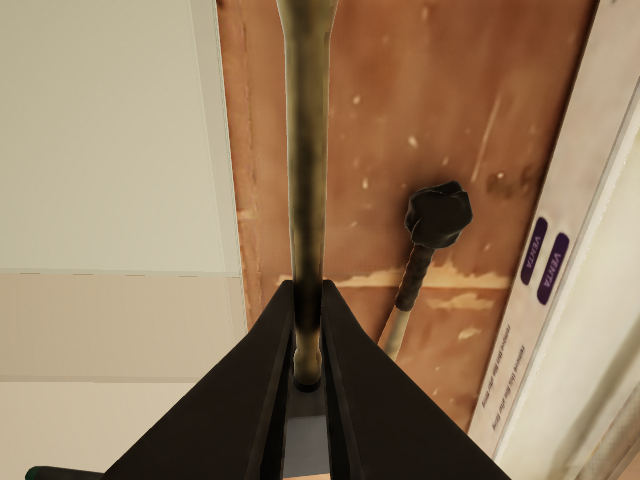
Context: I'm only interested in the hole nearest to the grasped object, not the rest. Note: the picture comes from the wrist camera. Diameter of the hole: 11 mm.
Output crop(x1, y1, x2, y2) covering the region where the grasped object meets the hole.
crop(260, 310, 370, 420)
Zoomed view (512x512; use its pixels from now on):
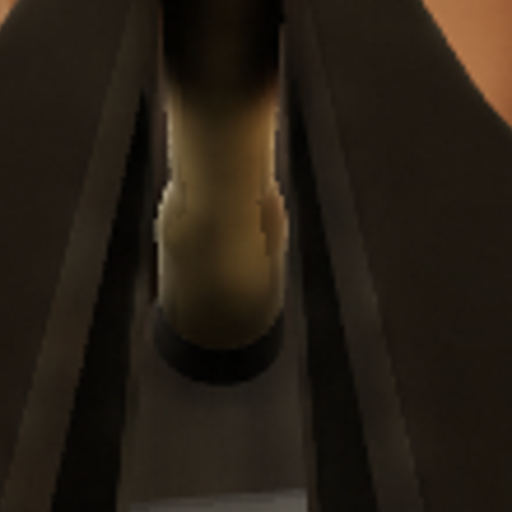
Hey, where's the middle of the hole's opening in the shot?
(217, 325)
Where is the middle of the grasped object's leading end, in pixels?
(222, 298)
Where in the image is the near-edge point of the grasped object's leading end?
(213, 354)
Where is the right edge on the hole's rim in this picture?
(285, 336)
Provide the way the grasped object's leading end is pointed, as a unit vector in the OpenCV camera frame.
[-0.02, 0.84, 0.54]
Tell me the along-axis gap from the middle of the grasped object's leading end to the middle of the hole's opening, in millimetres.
3
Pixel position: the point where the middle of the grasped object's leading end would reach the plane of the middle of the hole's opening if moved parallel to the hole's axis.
(218, 321)
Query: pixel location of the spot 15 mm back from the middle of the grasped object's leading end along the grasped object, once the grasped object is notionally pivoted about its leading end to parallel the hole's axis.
(243, 165)
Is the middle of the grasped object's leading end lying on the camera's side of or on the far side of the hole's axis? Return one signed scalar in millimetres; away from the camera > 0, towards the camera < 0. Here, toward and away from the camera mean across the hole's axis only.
0
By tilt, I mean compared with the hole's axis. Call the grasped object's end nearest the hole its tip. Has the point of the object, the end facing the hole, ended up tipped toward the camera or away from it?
Away from it
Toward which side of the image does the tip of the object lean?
Right
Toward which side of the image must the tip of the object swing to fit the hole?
Left
